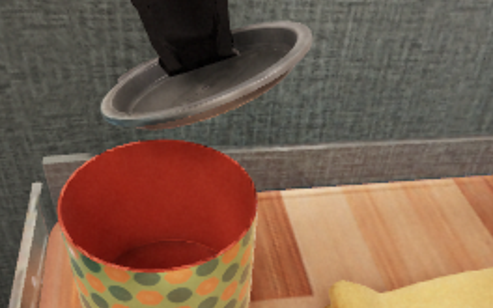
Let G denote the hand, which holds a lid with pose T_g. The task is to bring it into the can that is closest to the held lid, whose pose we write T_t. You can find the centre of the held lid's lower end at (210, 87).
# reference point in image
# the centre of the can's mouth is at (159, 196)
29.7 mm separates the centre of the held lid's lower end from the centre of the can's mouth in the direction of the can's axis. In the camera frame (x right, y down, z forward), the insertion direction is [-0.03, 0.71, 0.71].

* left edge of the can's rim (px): (60, 200)
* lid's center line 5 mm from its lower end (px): (204, 71)
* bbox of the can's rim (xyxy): [60, 140, 254, 269]
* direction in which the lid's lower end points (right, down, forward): [0.32, 0.78, 0.53]
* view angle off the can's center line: 49 degrees
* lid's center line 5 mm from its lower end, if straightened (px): (210, 72)

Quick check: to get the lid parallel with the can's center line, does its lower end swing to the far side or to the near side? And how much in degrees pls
13 degrees to the far side

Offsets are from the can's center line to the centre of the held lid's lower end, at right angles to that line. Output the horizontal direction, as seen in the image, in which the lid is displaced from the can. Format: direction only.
right

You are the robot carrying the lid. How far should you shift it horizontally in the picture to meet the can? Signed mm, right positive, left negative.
-17.3 mm

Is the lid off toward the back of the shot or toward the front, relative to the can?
Toward the back
